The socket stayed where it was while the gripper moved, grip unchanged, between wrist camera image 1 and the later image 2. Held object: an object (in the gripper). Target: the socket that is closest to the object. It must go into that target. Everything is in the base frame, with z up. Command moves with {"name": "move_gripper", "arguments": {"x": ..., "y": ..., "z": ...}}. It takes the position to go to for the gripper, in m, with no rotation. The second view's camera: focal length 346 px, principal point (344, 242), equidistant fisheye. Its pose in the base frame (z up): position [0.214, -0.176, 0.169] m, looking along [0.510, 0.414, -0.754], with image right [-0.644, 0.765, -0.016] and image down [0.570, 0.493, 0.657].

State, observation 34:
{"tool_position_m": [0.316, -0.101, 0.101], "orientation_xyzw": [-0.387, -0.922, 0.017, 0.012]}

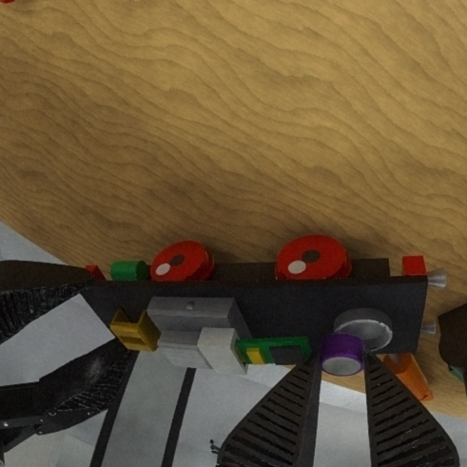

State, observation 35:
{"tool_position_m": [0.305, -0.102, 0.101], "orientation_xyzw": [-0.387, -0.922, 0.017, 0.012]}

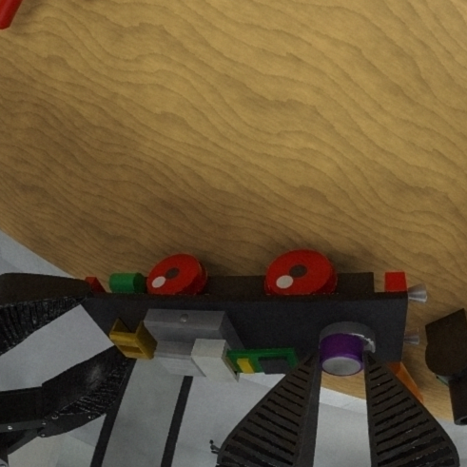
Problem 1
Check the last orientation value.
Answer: [-0.387, -0.922, 0.017, 0.012]

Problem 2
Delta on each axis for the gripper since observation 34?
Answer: [-0.011, -0.001, 0.000]

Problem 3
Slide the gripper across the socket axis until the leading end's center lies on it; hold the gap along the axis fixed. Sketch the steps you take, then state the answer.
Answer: Now at [0.305, -0.102, 0.101]
Move by [0.001, 0.004, 0.000]
x: 0.305 + 0.001 = 0.306
y: -0.102 + 0.004 = -0.098
z: 0.101 + 0.000 = 0.101
=> {"name": "move_gripper", "arguments": {"x": 0.306, "y": -0.098, "z": 0.101}}
